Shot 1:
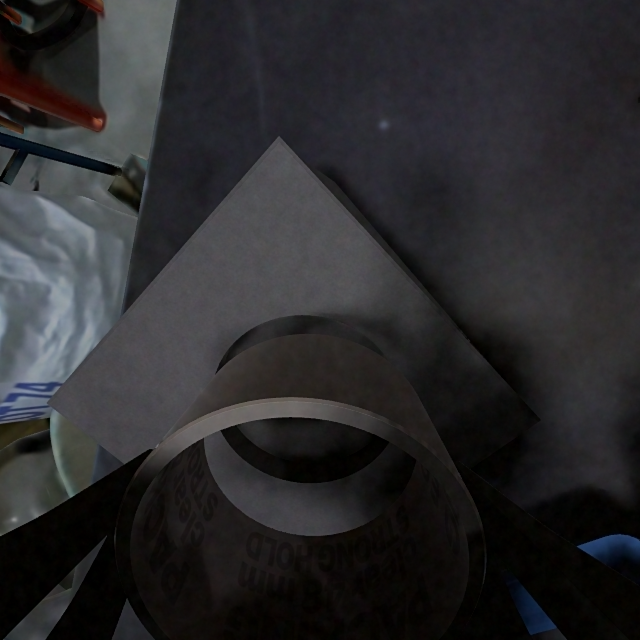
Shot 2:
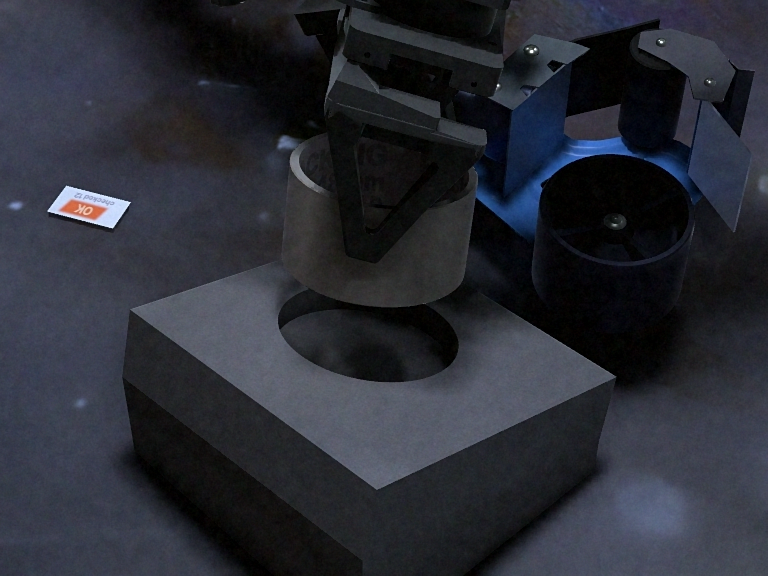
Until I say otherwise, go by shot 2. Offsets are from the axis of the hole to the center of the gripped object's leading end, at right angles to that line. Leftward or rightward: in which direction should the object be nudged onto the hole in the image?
Rightward
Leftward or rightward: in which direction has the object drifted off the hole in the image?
Leftward
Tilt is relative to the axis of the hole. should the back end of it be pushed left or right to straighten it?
right
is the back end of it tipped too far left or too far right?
left
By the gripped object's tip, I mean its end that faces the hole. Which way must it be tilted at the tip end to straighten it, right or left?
left
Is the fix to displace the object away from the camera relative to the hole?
No
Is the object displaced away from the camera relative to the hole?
Yes
